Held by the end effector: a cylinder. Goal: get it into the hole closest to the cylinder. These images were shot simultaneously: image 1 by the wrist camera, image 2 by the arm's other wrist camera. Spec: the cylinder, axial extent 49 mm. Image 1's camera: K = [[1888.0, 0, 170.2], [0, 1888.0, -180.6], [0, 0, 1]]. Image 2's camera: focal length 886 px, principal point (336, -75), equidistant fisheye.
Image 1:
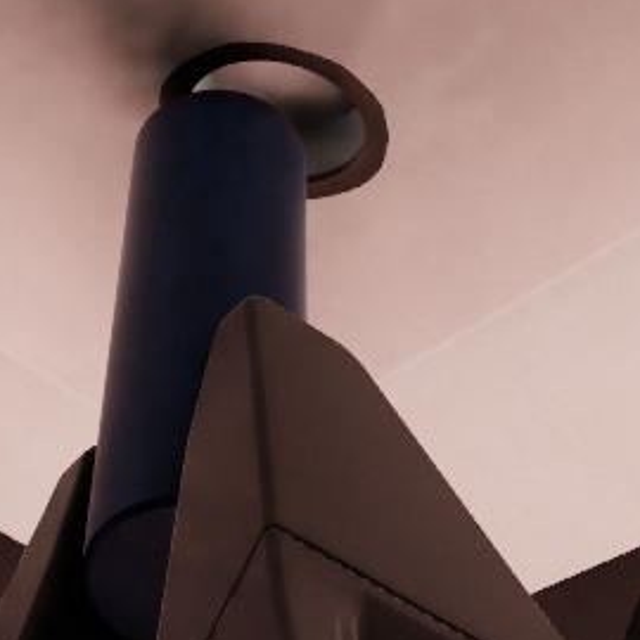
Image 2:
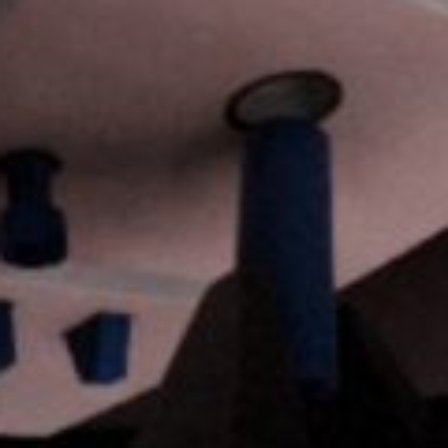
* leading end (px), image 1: (219, 157)

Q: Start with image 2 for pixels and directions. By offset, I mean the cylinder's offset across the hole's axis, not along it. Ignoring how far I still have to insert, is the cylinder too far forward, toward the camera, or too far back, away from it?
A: It's too far back.
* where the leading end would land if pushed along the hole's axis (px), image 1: (230, 114)
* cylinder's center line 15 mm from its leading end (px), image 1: (213, 263)
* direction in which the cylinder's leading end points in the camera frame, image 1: [0.06, -0.45, 0.89]
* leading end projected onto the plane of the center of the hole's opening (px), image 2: (280, 117)
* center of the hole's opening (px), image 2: (283, 104)
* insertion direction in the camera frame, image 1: [0.21, -0.63, 0.75]
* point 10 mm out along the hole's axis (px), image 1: (257, 206)
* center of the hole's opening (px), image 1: (275, 124)
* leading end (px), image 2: (286, 142)

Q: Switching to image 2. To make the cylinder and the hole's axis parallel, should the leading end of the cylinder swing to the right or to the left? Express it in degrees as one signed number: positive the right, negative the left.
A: -11

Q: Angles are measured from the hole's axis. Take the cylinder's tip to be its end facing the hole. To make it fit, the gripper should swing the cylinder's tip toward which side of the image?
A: Left
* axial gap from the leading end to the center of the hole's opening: 5 mm

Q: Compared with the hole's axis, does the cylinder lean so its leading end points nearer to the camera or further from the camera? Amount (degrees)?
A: 11° further

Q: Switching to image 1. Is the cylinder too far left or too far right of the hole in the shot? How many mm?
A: Left, 4 mm

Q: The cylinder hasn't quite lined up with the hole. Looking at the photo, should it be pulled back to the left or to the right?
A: It should be pulled back to the right.
